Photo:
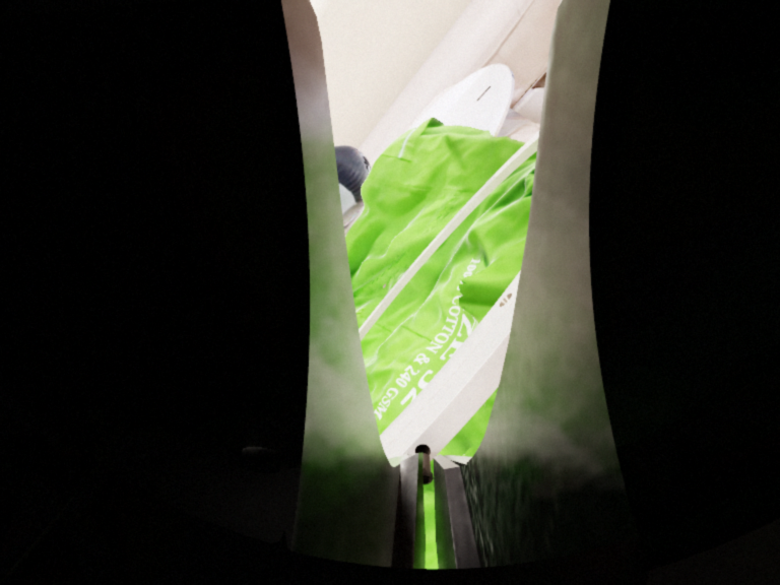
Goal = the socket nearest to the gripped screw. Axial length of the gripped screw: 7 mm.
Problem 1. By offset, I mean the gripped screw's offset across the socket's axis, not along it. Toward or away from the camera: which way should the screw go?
Toward the camera
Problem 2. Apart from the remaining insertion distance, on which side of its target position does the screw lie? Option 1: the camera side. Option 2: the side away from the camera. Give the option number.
2
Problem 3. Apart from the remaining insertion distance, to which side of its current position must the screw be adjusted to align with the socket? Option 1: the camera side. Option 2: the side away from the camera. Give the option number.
1
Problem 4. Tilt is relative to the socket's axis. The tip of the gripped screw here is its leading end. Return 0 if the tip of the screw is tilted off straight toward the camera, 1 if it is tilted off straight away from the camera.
0
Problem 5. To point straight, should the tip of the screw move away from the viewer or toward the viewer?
away
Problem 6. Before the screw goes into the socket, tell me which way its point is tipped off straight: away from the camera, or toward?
Toward
